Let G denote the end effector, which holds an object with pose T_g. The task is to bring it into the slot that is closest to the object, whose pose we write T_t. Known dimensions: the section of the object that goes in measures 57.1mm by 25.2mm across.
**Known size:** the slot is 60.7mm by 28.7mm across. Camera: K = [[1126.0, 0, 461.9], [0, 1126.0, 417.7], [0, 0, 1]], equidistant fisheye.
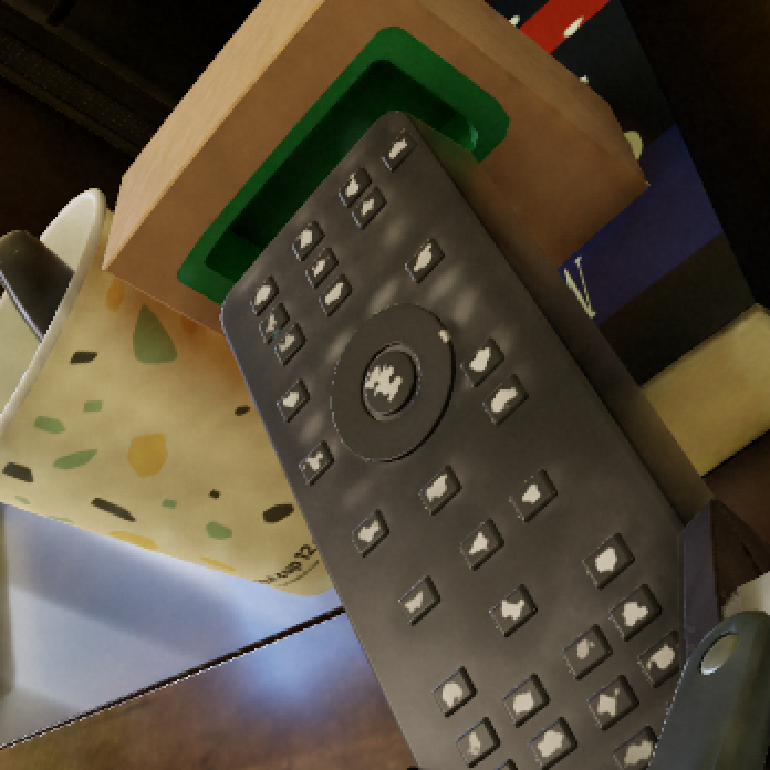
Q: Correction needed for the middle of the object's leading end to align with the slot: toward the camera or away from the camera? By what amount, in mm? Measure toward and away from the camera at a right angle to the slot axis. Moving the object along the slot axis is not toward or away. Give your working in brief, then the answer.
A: Leading end at (339, 225), slot at (338, 198)
Gap along the axis ≈ 10.5 mm
Pushed straight in, it lands at (337, 198)
Its miss has a component of 0.1 px toward the camera
Scale that way ≈ 4.1 px/mm
Offset = 0.1 / 4.1 = 0.0 mm
Answer: 0.0 mm

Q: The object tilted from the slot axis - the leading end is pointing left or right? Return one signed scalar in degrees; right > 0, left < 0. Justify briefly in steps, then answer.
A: Leading end at (339, 225)
50 mm back along its center line: (441, 407)
If it were straight, that would be at (351, 392)
The difference has a component of 90.0 px right
At about 5.95 px/mm, that's 90.0 / 5.95 = 15.1 mm
Its tail end leans asin(15.1 / 50) = 18° that way, so its leading end points left
Answer: -18

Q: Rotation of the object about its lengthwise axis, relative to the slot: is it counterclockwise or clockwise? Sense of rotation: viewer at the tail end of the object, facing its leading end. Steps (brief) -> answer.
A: Across its leading end, its midline runs from (260, 317) to (426, 128)
Matched to the slot, that would run from (263, 318) to (423, 126)
So it's rolled about 2° clockwise
Answer: clockwise

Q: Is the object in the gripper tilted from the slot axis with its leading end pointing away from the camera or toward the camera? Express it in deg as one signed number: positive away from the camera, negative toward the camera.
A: -9

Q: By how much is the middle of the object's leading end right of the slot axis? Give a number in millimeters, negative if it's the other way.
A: -0.2

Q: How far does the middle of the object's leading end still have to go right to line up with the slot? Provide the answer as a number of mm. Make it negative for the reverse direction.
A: +0.2

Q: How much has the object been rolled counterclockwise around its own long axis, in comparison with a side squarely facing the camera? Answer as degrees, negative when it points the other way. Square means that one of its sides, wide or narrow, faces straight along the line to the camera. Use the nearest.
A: +26
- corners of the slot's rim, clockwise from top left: (379, 53), (488, 134), (304, 323), (198, 261)
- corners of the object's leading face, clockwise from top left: (386, 104), (464, 151), (300, 331), (217, 301)
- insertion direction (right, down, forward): [-0.12, -0.68, 0.72]
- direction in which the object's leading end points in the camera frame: [-0.42, -0.73, 0.55]
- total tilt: 20°
